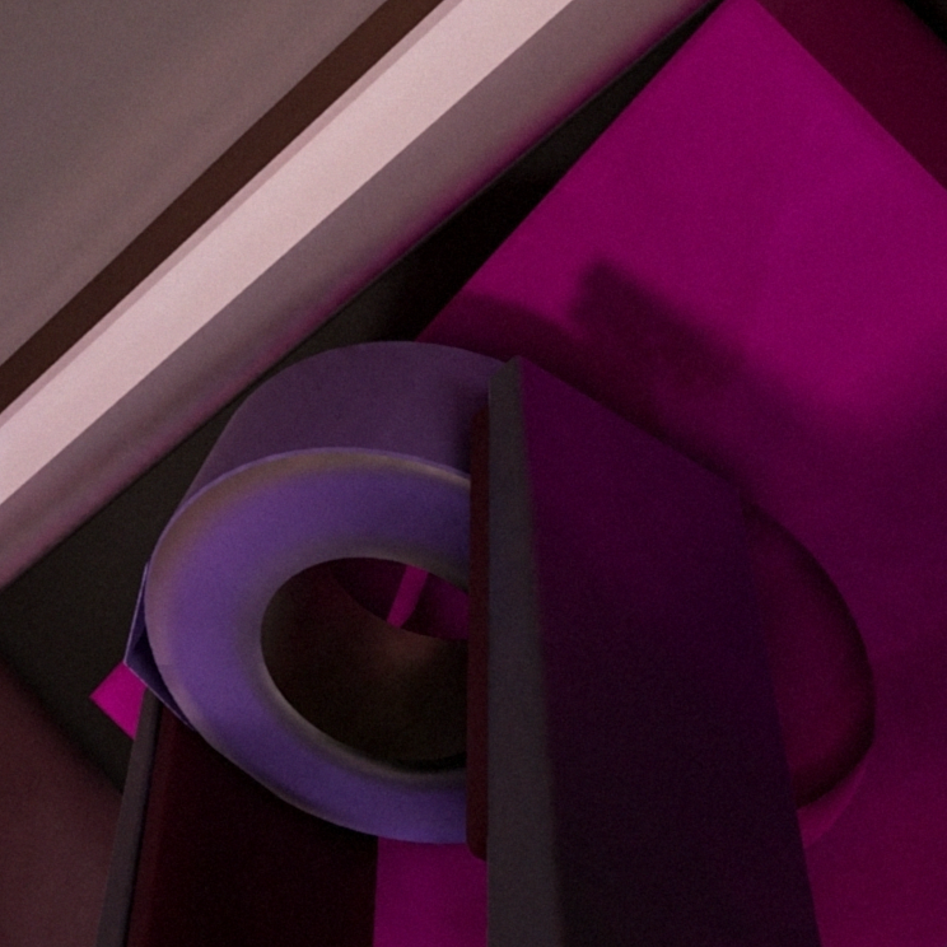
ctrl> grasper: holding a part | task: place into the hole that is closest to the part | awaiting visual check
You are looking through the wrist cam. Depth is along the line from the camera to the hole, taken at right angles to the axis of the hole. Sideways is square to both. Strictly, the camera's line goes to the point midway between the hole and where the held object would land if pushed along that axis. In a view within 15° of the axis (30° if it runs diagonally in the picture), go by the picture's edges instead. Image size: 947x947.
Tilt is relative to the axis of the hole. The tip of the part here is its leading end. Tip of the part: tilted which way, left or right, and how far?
13° to the left
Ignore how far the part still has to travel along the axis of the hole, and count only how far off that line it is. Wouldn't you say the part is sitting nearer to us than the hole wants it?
Yes
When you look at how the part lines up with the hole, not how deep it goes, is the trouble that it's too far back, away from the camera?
No
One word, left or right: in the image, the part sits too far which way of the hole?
left
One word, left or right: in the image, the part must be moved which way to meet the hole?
right
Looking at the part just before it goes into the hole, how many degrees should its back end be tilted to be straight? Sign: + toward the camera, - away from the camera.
+3°
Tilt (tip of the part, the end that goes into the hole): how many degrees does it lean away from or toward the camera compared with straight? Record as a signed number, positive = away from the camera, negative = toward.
-3°
